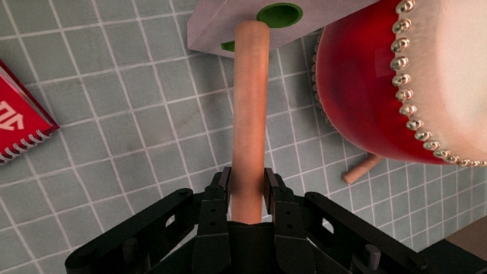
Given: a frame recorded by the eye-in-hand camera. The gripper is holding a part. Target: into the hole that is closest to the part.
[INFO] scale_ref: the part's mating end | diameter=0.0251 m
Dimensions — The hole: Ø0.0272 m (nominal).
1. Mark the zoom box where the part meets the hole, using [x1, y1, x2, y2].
[150, 0, 350, 200]
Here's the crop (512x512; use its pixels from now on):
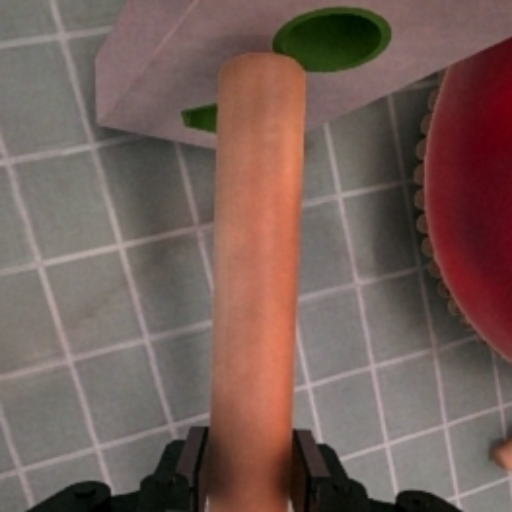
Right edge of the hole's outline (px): (380, 41)
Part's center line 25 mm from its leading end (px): (259, 161)
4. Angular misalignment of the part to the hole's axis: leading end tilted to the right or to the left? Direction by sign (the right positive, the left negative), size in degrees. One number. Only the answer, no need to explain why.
1.0
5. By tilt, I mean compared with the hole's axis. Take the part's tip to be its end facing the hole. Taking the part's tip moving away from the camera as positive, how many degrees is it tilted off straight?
-4.7°
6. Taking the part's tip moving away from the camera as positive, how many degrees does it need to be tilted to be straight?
4.7°
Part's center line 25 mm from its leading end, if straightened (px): (260, 159)
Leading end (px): (262, 67)
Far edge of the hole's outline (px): (326, 68)
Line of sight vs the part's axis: 69.6 deg
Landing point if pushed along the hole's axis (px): (262, 43)
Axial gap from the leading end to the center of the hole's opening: 6.2 mm
